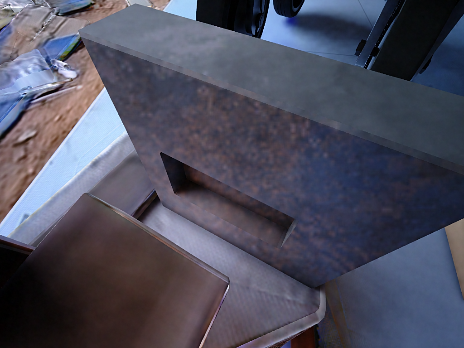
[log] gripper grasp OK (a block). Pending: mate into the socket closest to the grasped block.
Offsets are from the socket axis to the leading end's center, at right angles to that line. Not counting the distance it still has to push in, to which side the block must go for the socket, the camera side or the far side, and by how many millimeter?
To the far side, 4.6 mm.
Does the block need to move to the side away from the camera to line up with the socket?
Yes
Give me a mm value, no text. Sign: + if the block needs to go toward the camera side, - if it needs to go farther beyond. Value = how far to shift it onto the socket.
-4.6
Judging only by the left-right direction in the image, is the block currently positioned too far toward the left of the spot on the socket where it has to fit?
Yes
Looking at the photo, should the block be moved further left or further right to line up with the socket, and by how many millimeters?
Further right, 10.3 mm
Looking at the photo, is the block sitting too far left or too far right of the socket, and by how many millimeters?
Too far left, 10.3 mm
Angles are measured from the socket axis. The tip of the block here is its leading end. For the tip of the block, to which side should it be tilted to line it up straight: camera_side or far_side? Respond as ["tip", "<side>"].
["tip", "far_side"]
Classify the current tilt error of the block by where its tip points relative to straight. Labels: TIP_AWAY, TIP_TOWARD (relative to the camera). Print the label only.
TIP_TOWARD
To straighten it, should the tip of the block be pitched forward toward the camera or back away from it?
The tip should be pitched back away from the camera.
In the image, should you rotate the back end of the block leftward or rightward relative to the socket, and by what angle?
Leftward, 3°
